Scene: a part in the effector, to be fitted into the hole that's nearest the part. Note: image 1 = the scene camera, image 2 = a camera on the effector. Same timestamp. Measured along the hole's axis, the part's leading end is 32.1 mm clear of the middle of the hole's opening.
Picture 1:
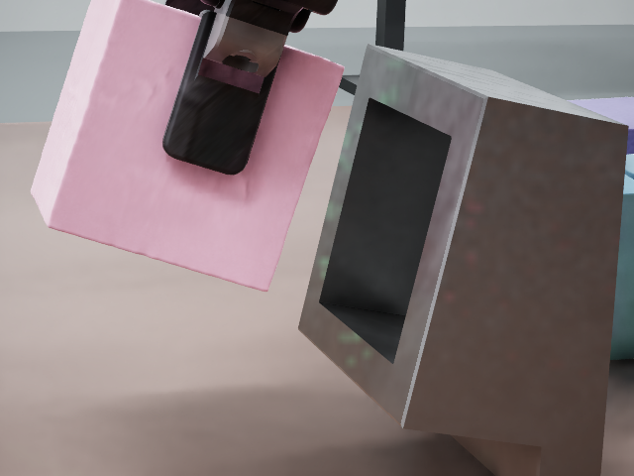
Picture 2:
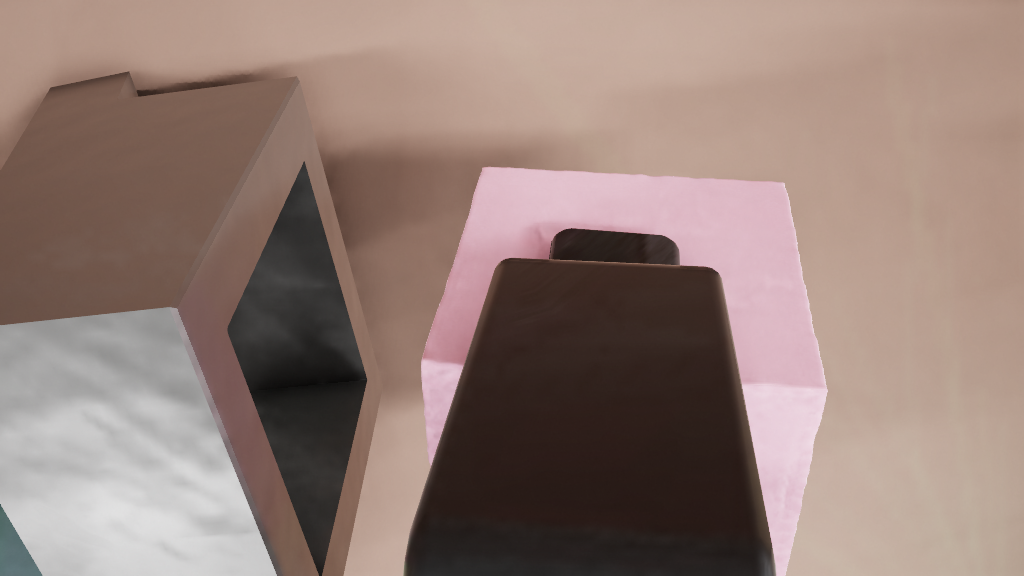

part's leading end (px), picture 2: (459, 377)
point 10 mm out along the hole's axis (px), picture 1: (348, 219)
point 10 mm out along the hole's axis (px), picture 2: (358, 355)
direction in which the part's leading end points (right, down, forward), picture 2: [-0.99, -0.05, 0.11]
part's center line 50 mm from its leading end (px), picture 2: (722, 394)
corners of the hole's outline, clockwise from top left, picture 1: (369, 95), (451, 137), (393, 366), (318, 302)
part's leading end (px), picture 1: (285, 165)
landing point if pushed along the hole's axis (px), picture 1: (392, 185)
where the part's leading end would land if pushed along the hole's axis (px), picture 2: (299, 393)
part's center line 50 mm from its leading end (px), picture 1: (111, 110)

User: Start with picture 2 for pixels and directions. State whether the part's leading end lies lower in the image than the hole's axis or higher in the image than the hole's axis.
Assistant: lower

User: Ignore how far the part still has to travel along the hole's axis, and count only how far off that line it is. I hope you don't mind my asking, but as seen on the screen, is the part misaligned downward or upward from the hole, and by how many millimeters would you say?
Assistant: Downward, 6 mm
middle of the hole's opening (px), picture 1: (381, 225)
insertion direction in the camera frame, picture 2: [-0.99, 0.10, 0.10]

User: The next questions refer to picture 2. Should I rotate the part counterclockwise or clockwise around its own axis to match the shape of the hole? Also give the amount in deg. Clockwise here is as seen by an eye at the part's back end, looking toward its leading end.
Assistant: clockwise, 2°

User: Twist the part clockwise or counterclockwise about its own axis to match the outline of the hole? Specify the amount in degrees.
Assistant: clockwise, 2°

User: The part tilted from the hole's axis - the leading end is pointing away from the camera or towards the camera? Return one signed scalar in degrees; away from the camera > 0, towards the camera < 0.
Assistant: 0

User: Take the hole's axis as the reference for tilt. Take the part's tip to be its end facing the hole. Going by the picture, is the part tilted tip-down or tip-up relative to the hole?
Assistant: tip-up
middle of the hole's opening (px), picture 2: (311, 360)

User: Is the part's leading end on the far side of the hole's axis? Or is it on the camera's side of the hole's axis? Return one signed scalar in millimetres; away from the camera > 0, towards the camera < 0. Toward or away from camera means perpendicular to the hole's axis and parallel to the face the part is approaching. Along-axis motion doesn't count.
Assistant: -10
